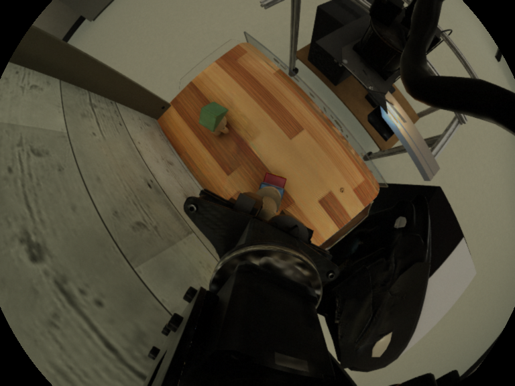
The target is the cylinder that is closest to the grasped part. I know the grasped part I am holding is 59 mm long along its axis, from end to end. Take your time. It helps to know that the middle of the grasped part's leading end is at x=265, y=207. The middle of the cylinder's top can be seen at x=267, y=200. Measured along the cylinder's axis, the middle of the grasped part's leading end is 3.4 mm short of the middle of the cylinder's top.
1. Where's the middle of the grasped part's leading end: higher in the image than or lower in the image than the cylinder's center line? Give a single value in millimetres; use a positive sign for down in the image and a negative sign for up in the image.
7

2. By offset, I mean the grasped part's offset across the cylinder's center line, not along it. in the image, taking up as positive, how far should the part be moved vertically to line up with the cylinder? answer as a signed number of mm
+7 mm

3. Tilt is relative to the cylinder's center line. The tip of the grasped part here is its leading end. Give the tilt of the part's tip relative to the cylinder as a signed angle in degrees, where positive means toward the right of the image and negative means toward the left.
-5°

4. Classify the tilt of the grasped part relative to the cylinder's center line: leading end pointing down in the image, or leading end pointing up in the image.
up

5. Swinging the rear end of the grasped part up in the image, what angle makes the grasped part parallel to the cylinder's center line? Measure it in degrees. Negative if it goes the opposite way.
4
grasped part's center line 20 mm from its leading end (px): x=265, y=212
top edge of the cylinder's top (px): x=267, y=186
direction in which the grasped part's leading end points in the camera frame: [0.04, -0.14, 0.99]
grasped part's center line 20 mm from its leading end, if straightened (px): x=263, y=210
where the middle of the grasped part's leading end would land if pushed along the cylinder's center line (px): x=265, y=207
